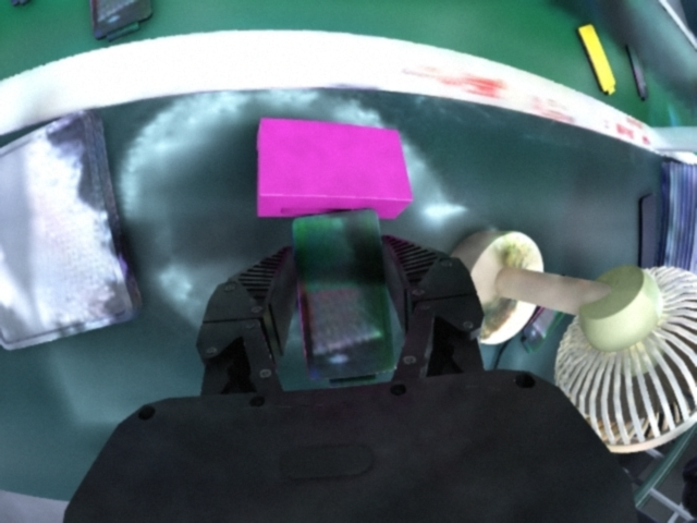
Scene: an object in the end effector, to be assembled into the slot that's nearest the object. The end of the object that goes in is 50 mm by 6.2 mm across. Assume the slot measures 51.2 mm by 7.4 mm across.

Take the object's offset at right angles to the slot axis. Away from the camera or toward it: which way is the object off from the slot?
away
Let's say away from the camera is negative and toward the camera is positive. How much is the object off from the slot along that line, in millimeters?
-2 mm
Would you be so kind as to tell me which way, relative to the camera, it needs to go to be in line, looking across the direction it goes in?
Toward the camera
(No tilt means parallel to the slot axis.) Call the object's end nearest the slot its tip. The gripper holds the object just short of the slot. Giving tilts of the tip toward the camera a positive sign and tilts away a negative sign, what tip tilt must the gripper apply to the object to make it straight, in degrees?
-9°
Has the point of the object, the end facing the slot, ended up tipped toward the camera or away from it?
Toward the camera
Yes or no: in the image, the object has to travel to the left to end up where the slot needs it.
Yes
